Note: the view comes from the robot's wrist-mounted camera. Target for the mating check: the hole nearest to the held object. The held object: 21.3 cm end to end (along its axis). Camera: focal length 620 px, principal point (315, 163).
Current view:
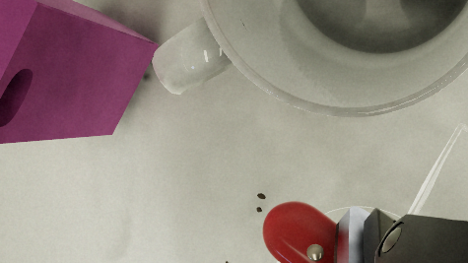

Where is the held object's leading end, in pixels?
(268, 213)

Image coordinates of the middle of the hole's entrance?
(13, 98)

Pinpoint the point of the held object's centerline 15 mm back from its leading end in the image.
(311, 244)

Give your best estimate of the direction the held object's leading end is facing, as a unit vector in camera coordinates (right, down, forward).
[-0.81, -0.58, 0.08]

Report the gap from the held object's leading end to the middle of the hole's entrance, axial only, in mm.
79.9 mm

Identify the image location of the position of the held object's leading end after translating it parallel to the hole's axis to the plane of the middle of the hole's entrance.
(22, 74)

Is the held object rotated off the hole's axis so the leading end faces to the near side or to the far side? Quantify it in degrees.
Far side, 2.3 deg

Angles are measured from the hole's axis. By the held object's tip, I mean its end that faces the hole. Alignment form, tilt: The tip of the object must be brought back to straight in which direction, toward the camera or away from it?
The tip must be brought back 2.3° toward the camera.

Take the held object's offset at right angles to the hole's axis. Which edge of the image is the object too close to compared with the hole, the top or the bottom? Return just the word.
top

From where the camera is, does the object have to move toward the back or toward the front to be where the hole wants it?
back

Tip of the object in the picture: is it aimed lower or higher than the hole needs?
higher
